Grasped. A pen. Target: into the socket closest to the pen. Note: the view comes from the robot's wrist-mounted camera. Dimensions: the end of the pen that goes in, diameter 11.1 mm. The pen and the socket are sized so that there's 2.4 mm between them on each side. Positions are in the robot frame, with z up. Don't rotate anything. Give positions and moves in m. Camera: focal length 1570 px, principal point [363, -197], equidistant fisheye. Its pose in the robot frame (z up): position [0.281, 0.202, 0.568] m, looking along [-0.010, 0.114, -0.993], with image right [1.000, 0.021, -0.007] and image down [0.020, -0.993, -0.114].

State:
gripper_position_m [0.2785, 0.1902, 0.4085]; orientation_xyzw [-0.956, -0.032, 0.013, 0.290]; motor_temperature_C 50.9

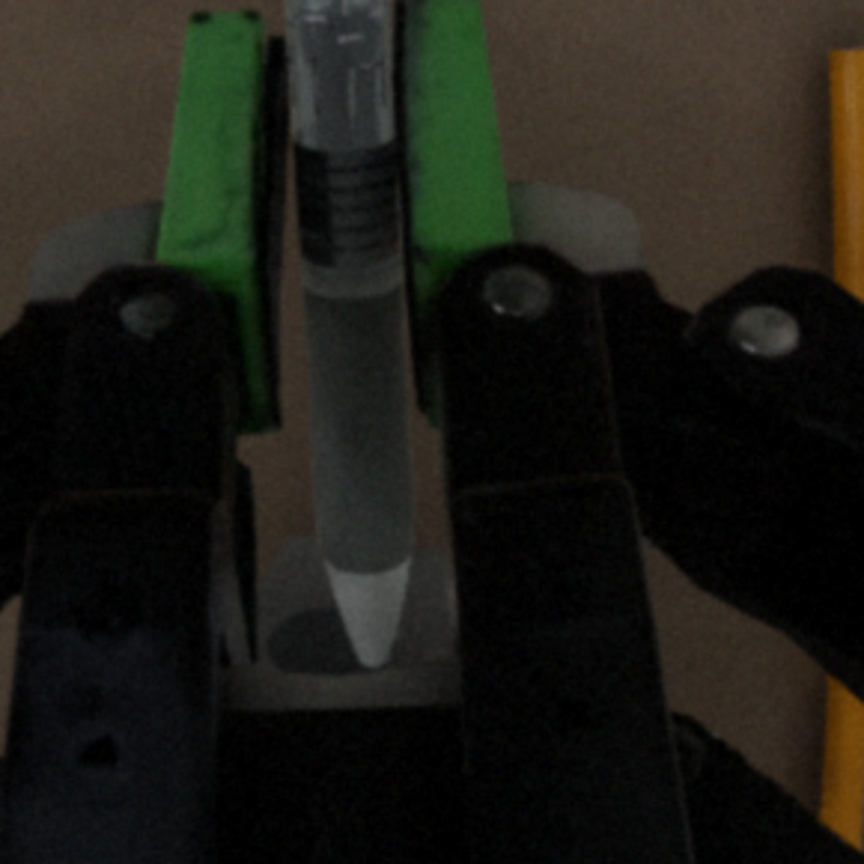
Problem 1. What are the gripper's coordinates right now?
[0.2785, 0.1902, 0.4085]
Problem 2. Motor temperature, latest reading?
50.9 C
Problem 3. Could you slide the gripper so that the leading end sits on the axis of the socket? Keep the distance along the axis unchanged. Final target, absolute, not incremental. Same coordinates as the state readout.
[0.2738, 0.1907, 0.4044]
